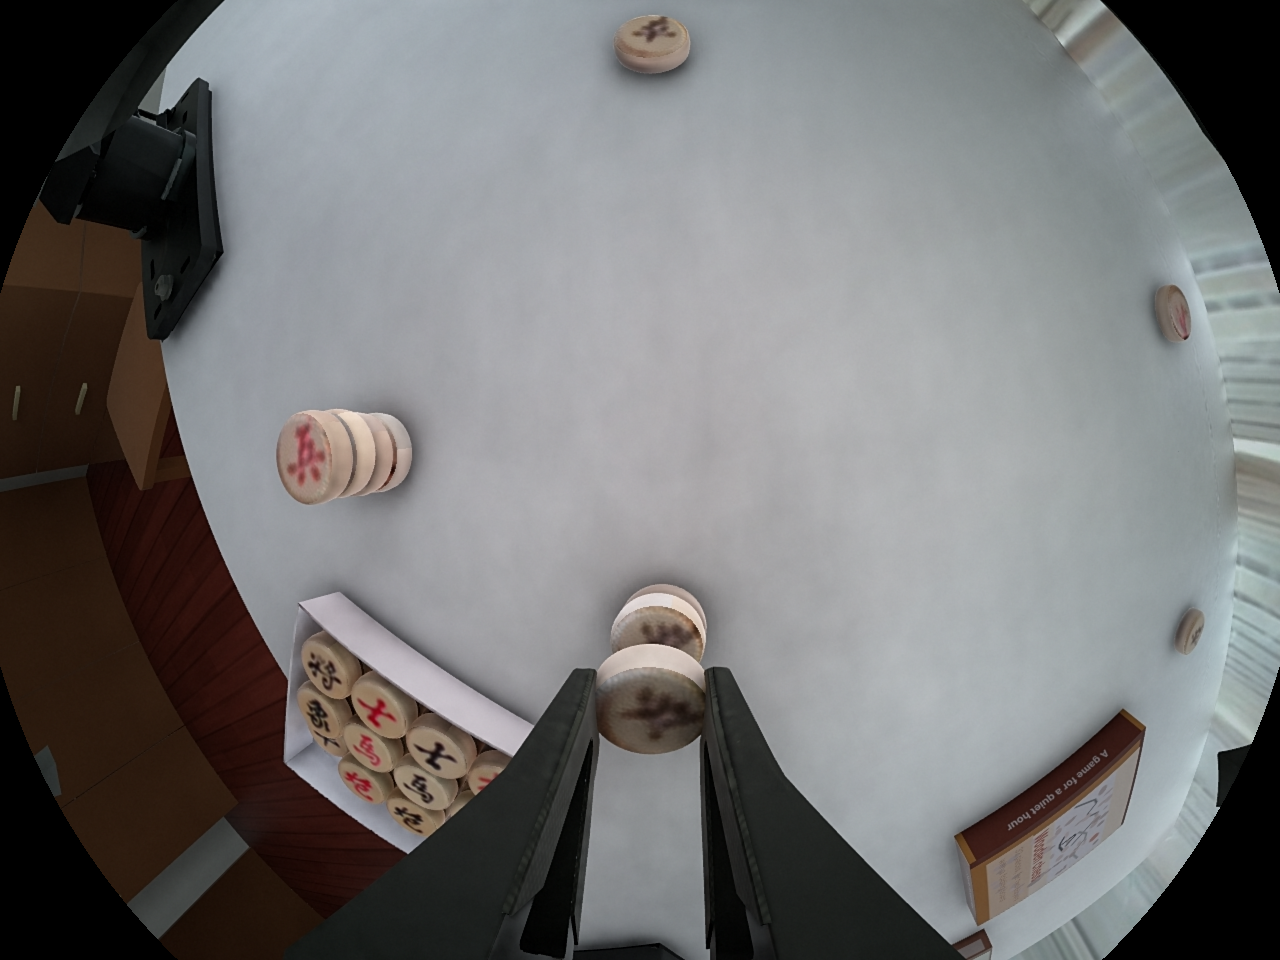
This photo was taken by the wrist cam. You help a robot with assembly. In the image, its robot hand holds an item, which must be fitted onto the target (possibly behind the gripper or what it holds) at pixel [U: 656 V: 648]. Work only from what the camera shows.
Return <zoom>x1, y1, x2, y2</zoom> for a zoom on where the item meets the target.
<zoom>490, 520, 750, 780</zoom>
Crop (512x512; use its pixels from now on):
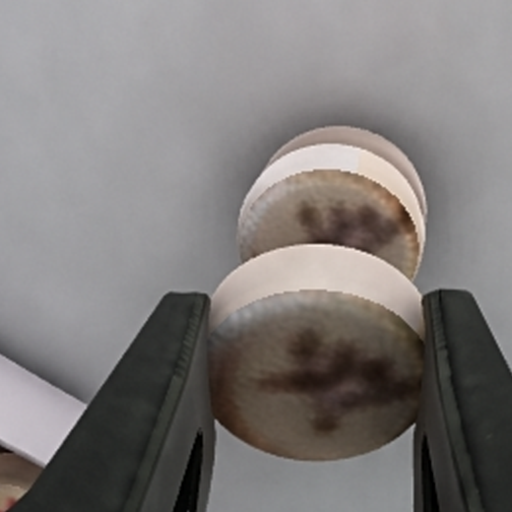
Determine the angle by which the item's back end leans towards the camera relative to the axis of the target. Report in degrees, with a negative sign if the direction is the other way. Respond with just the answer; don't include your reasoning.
-3
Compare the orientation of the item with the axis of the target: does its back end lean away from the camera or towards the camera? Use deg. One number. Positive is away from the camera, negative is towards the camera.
3
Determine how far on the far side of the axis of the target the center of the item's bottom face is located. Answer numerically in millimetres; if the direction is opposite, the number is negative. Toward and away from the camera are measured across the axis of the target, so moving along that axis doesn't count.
-1.7
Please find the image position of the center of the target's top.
[328, 252]
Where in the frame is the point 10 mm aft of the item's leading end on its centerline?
[314, 386]
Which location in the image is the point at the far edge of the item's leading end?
[304, 411]
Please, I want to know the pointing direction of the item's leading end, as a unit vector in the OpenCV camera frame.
[0.05, -0.20, 0.98]
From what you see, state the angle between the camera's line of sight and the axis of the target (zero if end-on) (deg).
29°
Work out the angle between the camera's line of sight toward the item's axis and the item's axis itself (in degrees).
37°
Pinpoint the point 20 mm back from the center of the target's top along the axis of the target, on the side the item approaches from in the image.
[316, 330]
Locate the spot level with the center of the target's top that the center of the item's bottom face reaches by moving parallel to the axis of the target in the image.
[330, 241]
